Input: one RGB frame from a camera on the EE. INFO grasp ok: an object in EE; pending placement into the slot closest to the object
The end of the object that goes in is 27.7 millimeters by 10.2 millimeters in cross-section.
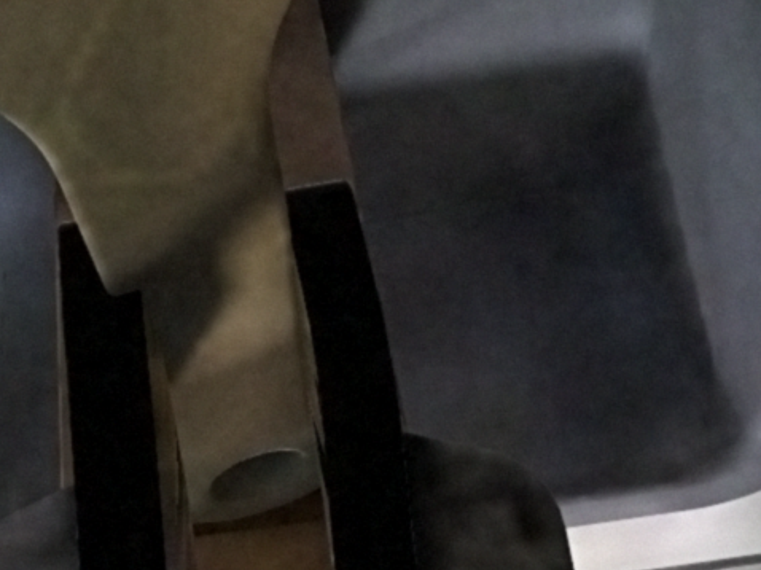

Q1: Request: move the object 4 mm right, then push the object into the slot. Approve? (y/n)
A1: No. That move goes the wrong way. Swing the object's back end 3° right and 6° farther from the camera, pivoting on its leading end. Roll it 10° clockwise, as seen from its back end. Shift the object 4 mm left. Then push it straight in.
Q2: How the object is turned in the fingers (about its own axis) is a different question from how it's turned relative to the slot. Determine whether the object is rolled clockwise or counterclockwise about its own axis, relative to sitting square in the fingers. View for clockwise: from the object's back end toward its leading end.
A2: counterclockwise
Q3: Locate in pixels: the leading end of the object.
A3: [259, 477]
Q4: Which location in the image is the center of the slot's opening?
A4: [234, 492]
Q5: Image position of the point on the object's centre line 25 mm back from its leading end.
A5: [240, 407]
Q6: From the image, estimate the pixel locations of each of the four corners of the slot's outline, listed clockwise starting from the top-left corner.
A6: [129, 469], [331, 443], [343, 518], [134, 544]
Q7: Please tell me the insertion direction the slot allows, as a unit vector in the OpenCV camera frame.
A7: [0.09, 0.65, 0.76]
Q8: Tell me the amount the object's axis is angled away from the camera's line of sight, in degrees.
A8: 19
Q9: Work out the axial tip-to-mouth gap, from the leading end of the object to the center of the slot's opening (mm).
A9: 4
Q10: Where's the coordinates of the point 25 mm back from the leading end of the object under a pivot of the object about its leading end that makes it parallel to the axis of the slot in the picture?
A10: [247, 386]
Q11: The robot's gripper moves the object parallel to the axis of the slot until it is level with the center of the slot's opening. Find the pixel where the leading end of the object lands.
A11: [261, 489]
